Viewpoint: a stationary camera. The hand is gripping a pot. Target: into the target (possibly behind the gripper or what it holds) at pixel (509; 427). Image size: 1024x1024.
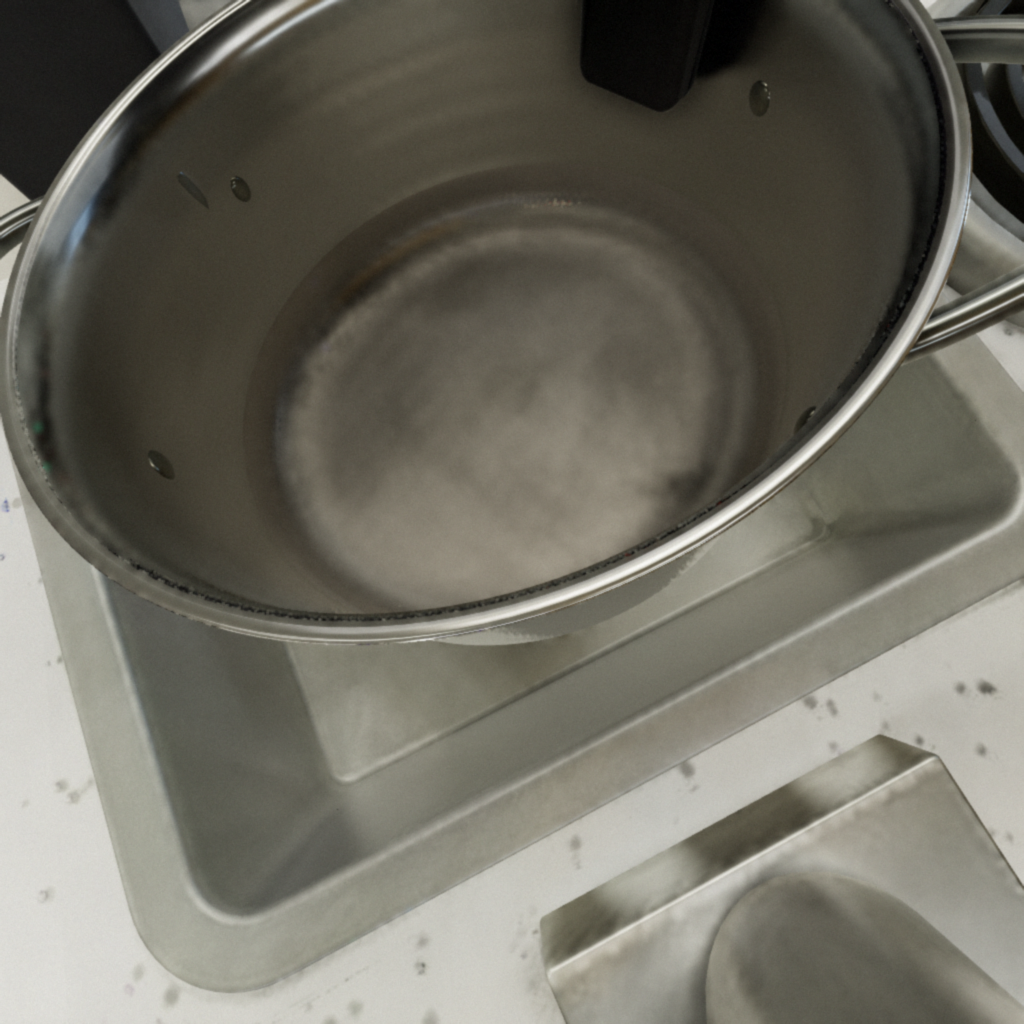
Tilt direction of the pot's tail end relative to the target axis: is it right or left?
Left
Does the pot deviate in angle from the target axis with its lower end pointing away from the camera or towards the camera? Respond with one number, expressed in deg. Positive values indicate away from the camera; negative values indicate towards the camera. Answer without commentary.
-7
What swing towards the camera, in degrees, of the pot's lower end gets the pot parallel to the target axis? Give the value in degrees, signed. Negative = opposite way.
-7
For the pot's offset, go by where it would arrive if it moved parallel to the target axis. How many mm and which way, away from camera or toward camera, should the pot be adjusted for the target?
1.1 mm toward the camera.
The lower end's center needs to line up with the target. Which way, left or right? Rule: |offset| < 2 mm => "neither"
neither
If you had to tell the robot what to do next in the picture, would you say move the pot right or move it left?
I'd say move it right.
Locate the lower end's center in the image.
(504, 400)
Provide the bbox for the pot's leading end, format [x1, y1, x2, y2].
[308, 235, 732, 615]
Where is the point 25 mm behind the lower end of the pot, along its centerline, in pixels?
(478, 332)
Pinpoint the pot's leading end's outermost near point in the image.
(517, 615)
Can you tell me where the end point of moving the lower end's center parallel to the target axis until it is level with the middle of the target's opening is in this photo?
(506, 423)
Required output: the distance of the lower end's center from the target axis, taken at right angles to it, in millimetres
1.4
